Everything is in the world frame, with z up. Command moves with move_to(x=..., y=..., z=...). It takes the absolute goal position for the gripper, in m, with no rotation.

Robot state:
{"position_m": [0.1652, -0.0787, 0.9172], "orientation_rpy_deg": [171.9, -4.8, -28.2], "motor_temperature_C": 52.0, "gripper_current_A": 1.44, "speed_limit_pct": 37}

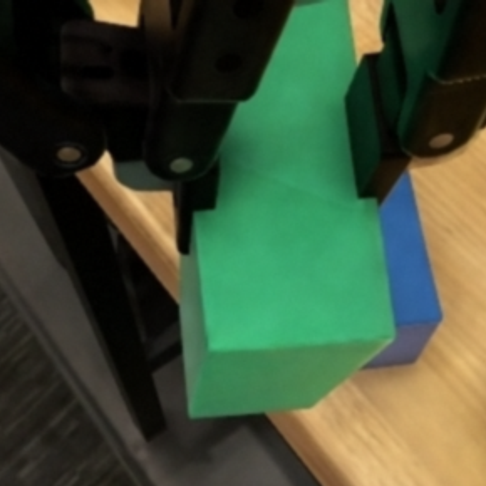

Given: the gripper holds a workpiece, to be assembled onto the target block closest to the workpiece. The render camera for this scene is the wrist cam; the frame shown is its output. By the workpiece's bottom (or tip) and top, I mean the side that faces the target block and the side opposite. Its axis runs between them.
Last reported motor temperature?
52.0 C
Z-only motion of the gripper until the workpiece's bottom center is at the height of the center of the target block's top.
move_to(x=0.1652, y=-0.0787, z=0.8805)
